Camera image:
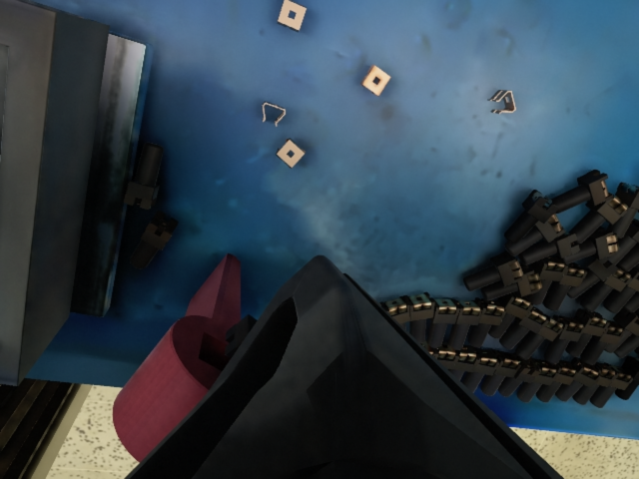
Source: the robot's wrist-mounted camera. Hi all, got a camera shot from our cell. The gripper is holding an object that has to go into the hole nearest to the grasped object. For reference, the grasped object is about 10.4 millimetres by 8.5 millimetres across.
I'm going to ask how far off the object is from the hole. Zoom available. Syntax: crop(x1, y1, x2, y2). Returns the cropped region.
crop(170, 300, 300, 430)
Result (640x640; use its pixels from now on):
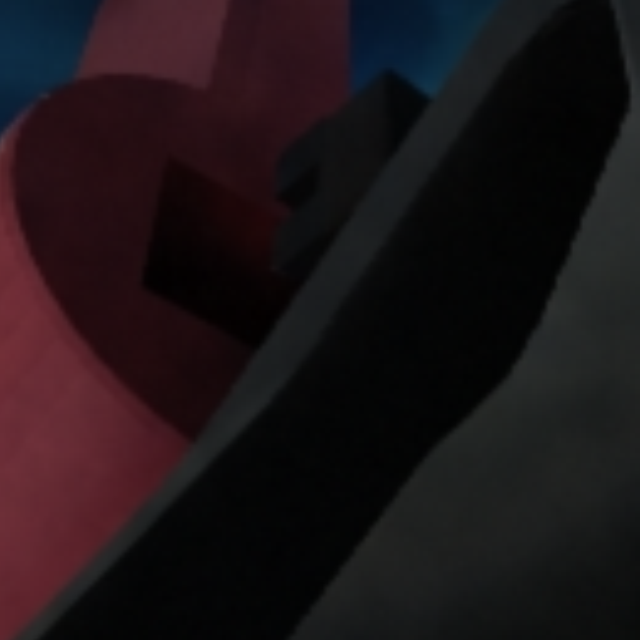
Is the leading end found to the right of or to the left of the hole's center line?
right
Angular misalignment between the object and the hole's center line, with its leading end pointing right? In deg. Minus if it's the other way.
-9
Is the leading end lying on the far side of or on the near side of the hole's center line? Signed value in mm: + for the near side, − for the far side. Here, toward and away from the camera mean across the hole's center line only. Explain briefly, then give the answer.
Leading end at [351, 267], hole at [267, 280]
Gap along the axis ≈ 5.2 mm
Pushed straight in, it lands at [289, 340]
Its miss has a component of 31.1 px to the near side
Scale that way ≈ 10.57 px/mm
Offset = 31.1 / 10.57 = 2.9 mm
So: 2.9
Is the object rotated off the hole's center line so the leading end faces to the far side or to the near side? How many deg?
far side, 1 degree
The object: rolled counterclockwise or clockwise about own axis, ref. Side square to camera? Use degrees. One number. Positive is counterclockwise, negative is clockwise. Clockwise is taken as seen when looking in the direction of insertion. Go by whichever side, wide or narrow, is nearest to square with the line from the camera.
33
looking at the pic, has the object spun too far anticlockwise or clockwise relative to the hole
anticlockwise
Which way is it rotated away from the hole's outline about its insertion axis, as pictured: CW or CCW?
CCW
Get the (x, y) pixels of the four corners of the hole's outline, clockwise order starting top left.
[167, 153], [377, 275], [373, 414], [141, 286]
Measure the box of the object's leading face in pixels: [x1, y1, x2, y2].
[270, 157, 429, 380]
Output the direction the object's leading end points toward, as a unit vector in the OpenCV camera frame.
[-0.74, 0.64, 0.22]
